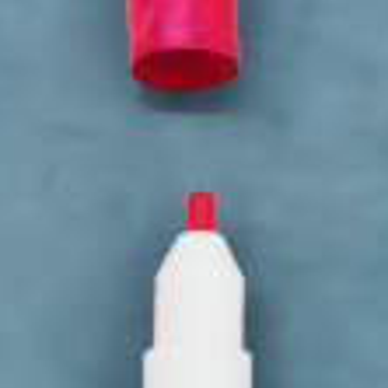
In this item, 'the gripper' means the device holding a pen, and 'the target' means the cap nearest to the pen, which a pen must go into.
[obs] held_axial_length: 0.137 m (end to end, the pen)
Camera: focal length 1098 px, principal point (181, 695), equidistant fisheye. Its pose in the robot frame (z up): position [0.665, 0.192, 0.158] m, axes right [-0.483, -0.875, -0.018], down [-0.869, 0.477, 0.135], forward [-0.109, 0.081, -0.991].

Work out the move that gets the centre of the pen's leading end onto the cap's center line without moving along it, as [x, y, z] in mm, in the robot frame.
[0.7, 1.4, -0.2]

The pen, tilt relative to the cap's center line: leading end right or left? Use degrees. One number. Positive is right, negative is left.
3

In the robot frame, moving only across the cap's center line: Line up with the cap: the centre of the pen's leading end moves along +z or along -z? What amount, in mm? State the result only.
0.2 mm -z

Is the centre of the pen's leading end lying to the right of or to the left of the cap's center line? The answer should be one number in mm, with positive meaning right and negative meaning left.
1.6

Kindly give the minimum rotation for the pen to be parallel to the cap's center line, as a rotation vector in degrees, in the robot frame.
[-1, -2, 3]

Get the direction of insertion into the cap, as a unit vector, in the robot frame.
[0.89, -0.45, 0.00]

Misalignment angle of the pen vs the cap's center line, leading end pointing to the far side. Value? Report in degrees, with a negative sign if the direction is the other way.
2

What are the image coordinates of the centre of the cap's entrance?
(185, 71)

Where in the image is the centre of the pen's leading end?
(201, 191)

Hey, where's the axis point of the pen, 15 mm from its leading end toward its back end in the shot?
(199, 291)

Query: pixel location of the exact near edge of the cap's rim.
(183, 51)

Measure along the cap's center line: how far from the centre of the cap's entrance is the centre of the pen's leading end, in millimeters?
19.2 mm

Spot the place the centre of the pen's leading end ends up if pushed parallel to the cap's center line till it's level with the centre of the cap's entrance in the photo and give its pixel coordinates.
(196, 70)
